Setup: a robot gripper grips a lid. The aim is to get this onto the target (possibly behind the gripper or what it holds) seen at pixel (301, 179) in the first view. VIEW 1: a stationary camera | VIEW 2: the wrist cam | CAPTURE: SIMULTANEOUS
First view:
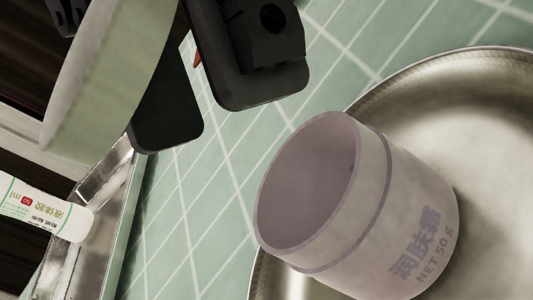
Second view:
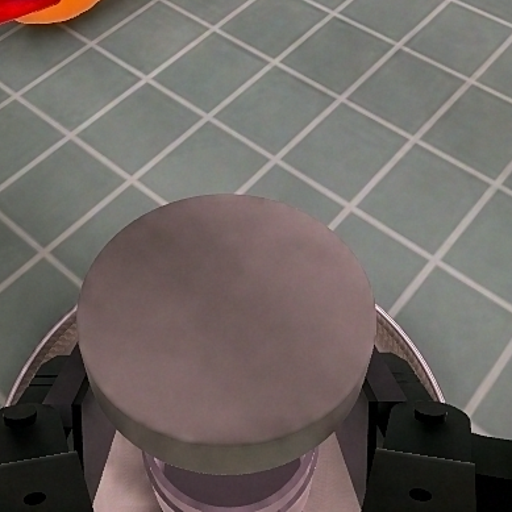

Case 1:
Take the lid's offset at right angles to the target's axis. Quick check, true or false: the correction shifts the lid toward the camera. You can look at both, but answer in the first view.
True
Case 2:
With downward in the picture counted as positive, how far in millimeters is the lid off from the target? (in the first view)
-4 mm
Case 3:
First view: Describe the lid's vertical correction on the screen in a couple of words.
Move it down
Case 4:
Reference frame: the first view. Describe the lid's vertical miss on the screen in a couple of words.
Too far up
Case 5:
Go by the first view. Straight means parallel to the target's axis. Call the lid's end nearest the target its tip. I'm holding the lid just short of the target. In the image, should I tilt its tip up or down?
Down
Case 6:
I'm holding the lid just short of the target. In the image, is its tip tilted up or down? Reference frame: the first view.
Up
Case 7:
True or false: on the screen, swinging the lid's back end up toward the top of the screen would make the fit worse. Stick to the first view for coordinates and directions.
False
